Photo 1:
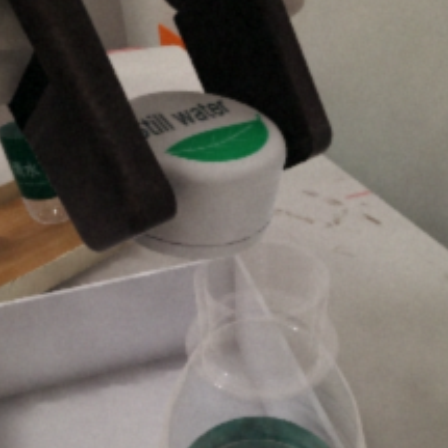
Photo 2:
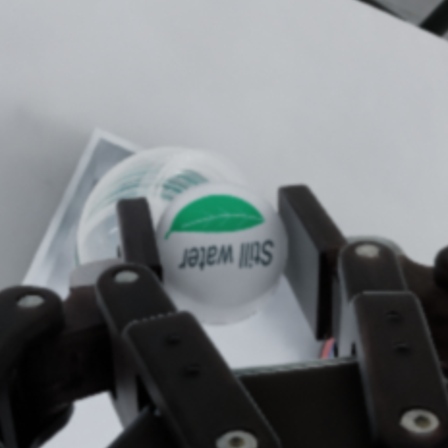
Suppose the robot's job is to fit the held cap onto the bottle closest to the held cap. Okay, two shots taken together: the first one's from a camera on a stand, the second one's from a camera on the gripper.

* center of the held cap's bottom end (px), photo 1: x=190, y=205
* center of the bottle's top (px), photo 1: x=261, y=274
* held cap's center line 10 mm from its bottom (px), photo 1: x=195, y=159
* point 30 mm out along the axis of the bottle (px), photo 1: x=261, y=108
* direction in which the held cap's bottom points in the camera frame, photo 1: [-0.13, 0.67, 0.73]
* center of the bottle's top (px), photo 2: x=202, y=196
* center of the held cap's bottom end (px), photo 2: x=215, y=263
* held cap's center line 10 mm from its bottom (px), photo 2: x=219, y=249
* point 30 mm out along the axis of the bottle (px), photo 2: x=223, y=171
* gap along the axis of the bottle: 8.2 mm
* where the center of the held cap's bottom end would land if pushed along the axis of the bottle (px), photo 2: x=210, y=266
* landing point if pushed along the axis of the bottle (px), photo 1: x=194, y=239
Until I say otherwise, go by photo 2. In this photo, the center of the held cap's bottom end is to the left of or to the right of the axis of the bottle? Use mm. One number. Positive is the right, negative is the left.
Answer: 1.6
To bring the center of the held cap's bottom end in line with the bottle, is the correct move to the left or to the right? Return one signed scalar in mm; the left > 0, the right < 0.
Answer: 1.6
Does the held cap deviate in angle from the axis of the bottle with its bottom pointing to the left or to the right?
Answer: right
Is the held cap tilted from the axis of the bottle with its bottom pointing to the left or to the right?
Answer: right
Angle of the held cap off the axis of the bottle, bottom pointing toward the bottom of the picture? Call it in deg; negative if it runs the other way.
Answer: 12.1
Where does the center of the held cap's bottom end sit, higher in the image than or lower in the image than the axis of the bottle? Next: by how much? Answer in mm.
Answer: 18.4 mm lower
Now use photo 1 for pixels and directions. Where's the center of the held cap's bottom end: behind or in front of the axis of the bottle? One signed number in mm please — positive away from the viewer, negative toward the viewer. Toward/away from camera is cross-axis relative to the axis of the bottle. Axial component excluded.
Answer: 13.4
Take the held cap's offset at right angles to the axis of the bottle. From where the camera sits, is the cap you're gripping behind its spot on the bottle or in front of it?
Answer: Behind
